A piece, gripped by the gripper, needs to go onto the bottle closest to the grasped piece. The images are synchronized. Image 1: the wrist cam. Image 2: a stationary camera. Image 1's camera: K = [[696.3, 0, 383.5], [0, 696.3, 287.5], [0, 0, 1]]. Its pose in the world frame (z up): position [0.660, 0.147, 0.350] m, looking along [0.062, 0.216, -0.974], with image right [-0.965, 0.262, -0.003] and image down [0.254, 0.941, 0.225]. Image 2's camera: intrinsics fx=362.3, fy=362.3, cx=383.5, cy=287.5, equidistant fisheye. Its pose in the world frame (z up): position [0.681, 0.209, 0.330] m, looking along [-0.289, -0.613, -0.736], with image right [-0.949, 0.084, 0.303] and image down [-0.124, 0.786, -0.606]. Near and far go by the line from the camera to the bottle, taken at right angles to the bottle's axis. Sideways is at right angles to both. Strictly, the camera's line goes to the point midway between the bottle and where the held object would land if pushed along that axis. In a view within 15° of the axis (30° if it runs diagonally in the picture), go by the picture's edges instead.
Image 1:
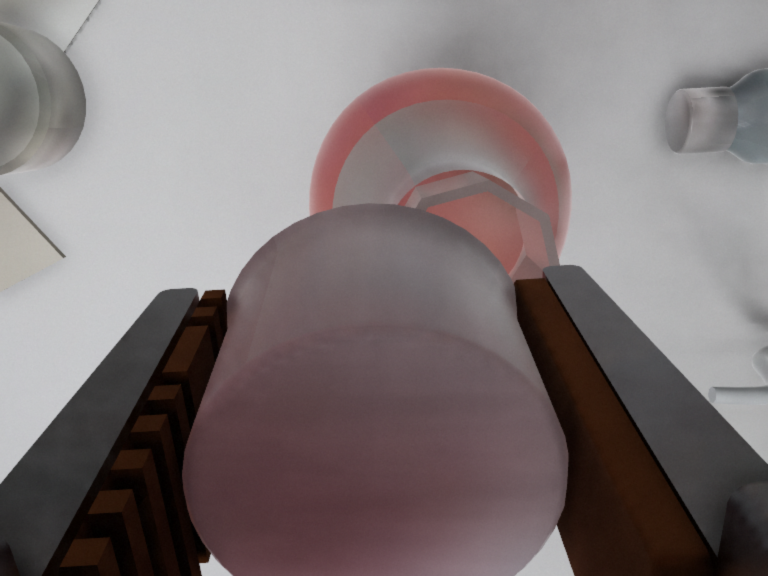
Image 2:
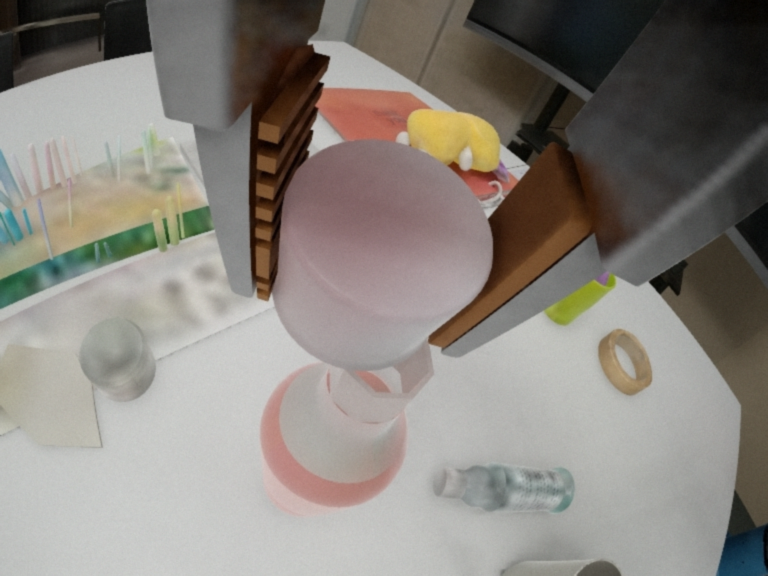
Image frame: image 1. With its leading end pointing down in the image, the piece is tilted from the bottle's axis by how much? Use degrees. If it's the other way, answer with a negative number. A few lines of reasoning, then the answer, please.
Leading end at (374, 347)
20 mm back along its center line: (377, 477)
If it were straight, that would be at (369, 427)
The difference has a component of 53.5 px down in the image
At about 11.86 px/mm, that's 53.5 / 11.86 = 4.5 mm
Its back end leans asin(4.5 / 20) = 13° that way, so its leading end points up in the image
Answer: -13

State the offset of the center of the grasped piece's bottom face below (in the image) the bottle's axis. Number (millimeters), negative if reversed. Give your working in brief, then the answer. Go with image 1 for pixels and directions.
Leading end at (374, 347), bottle at (474, 268)
Gap along the axis ≈ 24.5 mm
Pushed straight on, it lands at (377, 292)
Its miss has a component of 23.9 px down in the image
Scale that way ≈ 7.07 px/mm
Offset = 23.9 / 7.07 = 3.4 mm
Answer: 3.4

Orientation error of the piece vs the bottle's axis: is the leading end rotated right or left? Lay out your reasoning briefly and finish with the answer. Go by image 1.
Leading end at (374, 347)
20 mm back along its center line: (377, 477)
If it were straight, that would be at (369, 427)
The difference has a component of 7.2 px right
At about 12.88 px/mm, that's 7.2 / 12.88 = 0.6 mm
Its back end leans asin(0.6 / 20) = 2° that way, so its leading end points left
Answer: Left
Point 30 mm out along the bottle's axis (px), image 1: (513, 331)
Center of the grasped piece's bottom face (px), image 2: (359, 285)
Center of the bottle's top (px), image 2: (389, 354)
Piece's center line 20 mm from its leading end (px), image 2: (392, 222)
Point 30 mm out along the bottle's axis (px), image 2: (441, 277)
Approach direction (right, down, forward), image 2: [-0.30, 0.61, 0.74]
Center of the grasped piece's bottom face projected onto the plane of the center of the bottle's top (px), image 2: (333, 349)

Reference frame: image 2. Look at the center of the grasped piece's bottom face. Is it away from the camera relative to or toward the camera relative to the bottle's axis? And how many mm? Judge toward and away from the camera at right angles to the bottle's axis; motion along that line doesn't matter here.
Toward, 6.3 mm

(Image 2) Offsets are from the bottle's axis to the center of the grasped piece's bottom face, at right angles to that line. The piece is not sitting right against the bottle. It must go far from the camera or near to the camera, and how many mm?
Far from the camera, by 6.3 mm.

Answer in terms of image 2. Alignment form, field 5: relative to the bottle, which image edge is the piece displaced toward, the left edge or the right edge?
Left edge

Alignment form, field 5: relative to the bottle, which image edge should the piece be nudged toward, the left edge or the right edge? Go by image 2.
Right edge
